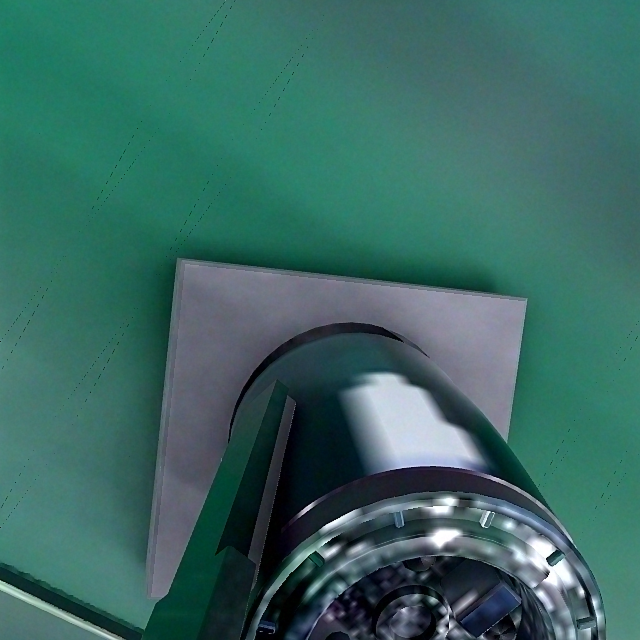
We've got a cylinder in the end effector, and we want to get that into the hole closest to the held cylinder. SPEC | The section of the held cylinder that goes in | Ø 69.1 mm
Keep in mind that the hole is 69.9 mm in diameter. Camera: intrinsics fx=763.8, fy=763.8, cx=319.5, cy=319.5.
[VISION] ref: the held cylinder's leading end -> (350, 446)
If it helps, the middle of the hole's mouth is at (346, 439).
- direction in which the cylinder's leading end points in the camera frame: [-0.11, -0.26, 0.96]
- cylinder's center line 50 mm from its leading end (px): (382, 540)
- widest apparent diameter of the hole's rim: 237 px
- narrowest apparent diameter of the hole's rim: 220 px
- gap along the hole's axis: 6.5 mm
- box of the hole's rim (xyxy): [228, 323, 455, 553]
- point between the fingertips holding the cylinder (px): (388, 502)
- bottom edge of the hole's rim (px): (345, 553)

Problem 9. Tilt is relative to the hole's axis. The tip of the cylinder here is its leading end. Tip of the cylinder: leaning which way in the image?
Right

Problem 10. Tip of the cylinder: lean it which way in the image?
Left
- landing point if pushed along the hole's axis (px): (344, 440)
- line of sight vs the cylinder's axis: 26°

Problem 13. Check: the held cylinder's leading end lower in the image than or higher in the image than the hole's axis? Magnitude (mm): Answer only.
lower, 0.2 mm

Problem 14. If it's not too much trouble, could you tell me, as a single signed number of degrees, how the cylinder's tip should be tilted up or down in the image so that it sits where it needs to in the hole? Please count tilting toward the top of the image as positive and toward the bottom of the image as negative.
-9°

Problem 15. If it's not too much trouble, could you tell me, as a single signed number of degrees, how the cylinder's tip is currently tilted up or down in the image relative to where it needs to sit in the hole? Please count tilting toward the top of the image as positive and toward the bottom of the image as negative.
+9°
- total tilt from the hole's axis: 11°
